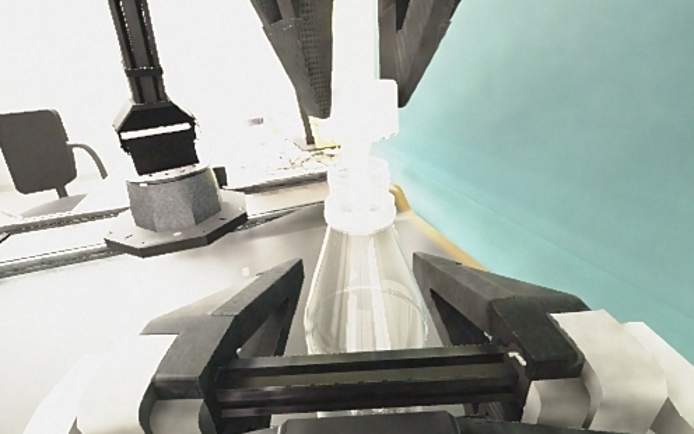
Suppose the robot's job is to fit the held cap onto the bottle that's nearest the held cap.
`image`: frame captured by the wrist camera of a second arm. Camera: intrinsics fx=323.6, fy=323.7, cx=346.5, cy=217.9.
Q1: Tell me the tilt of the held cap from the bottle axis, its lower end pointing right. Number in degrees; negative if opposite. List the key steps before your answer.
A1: Lower end at [358, 134]
10 mm back along its center line: [357, 107]
If it were straight, that would be at [357, 107]
The difference has a component of 0.6 px left
At about 2.67 px/mm, that's 0.6 / 2.67 = 0.2 mm
Its rear end leans asin(0.2 / 10) = 1° that way, so its lower end points right
=> +1
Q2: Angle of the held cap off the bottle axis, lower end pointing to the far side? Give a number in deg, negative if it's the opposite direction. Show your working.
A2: If it were straight, the held cap would be seen about 78° from end-on
It's seen about 79° from end-on
Its rear end leans 79 - 78 = 1° to the far side, so its lower end points to the near side
=> -1
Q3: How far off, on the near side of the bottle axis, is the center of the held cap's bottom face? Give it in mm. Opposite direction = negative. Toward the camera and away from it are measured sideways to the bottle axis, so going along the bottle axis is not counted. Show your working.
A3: Lower end at [358, 134], bottle at [358, 164]
Gap along the axis ≈ 13.6 mm
Pushed straight on, it lands at [360, 168]
Its miss has a component of 3.3 px to the near side
Scale that way ≈ 0.73 px/mm
Offset = 3.3 / 0.73 = 4.5 mm
=> +4.5
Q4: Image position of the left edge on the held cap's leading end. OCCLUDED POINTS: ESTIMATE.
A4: [319, 137]
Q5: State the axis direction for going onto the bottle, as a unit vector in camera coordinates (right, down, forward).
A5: [0.06, 0.89, 0.44]
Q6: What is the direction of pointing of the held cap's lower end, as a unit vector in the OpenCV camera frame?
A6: [0.08, 0.90, 0.43]
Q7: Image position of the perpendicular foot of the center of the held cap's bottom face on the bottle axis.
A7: [356, 131]
